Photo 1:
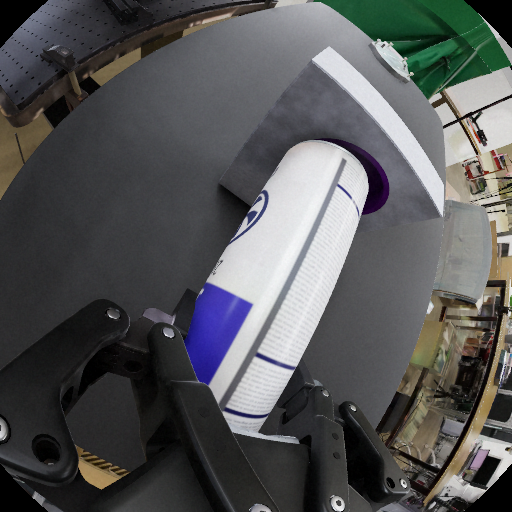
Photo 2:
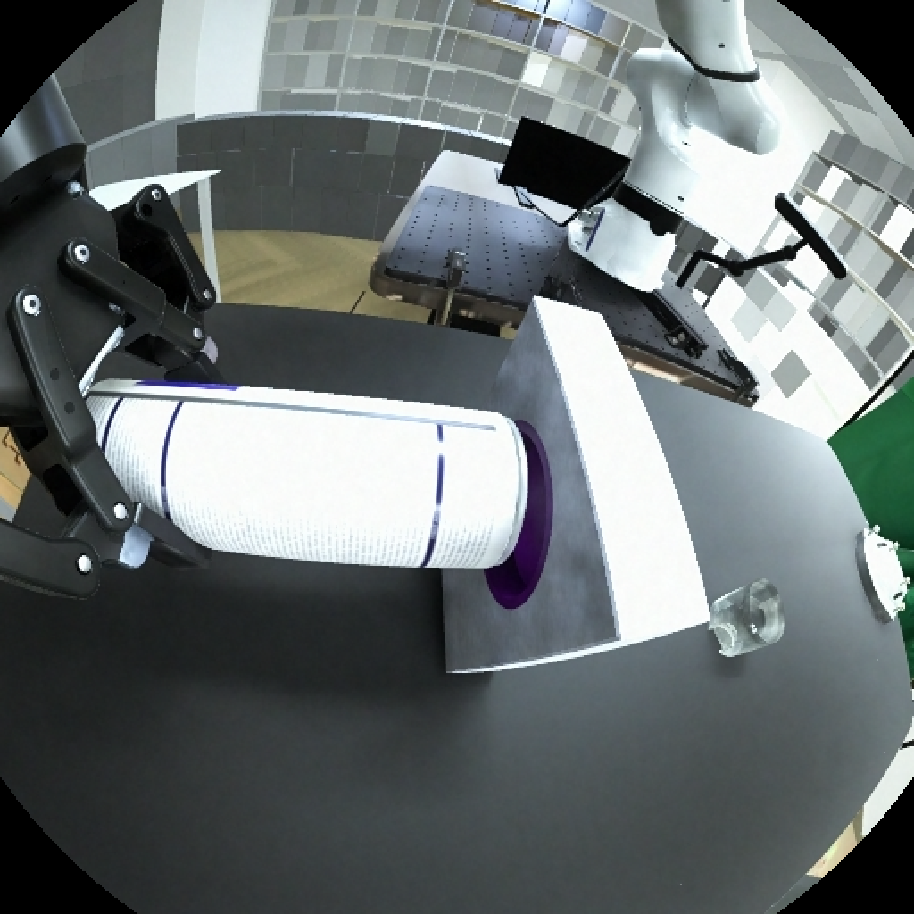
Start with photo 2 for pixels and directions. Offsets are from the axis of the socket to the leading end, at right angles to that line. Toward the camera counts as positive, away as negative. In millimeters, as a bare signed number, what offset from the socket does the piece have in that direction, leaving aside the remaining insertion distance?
-6

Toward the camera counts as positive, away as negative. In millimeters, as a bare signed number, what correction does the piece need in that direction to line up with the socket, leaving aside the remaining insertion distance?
6

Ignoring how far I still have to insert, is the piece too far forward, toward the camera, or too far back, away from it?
It's too far back.

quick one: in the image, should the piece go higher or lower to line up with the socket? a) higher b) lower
b

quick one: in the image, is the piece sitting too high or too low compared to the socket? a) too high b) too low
a
